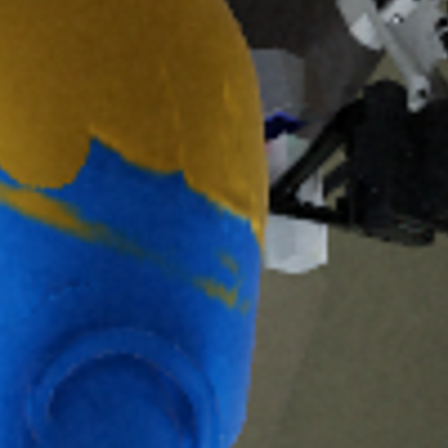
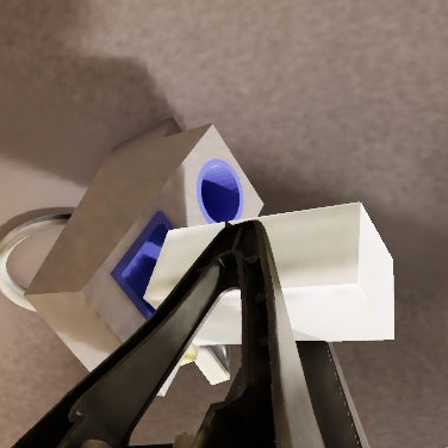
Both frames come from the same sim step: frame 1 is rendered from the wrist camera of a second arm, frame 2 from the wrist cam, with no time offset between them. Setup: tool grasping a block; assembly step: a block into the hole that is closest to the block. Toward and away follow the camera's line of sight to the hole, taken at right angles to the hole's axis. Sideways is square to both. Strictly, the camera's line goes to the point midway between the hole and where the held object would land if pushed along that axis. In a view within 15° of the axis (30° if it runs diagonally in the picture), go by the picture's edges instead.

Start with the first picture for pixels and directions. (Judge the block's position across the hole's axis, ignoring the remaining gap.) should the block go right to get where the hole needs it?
no

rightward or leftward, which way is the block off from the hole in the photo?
rightward

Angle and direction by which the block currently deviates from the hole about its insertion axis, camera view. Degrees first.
13° counterclockwise

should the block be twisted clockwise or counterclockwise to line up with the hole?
clockwise

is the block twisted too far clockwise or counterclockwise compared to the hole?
counterclockwise

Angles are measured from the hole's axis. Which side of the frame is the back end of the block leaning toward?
Left

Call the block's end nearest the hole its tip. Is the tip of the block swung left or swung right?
It's swung right.

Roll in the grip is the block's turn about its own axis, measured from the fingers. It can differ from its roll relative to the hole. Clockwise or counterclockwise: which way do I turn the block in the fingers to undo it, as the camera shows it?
clockwise

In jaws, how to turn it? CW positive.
+6°
